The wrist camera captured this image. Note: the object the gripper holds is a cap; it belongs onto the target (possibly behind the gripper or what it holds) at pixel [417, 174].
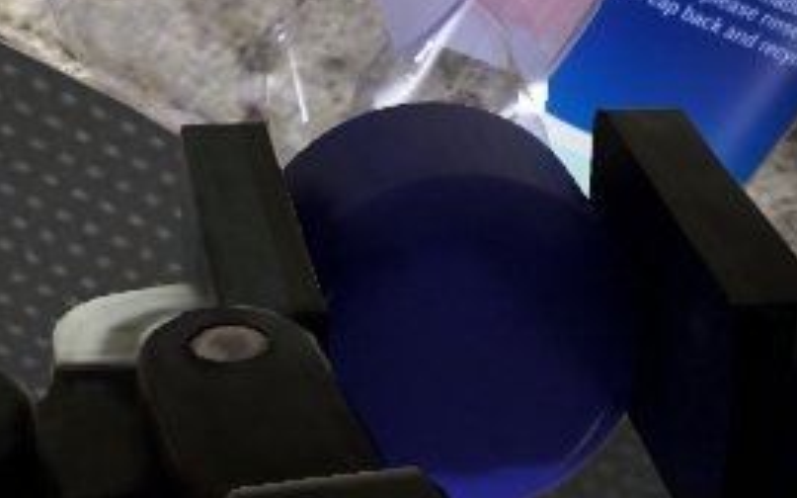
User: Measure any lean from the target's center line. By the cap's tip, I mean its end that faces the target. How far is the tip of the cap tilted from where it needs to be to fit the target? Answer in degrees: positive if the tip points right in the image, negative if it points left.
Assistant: -4°
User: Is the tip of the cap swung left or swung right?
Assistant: It's swung left.
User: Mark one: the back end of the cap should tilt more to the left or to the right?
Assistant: left
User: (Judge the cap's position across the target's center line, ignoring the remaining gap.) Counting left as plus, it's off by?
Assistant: 2.4 mm
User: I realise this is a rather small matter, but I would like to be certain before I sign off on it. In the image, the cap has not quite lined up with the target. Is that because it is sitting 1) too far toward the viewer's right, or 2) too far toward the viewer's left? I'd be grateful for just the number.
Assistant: 2
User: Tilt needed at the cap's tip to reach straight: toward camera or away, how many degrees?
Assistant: Toward, 12°
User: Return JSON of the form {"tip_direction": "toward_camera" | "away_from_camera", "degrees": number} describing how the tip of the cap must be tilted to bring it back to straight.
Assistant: {"tip_direction": "toward_camera", "degrees": 12}
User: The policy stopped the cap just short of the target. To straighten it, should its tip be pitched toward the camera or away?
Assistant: Its tip should be pitched toward the camera.
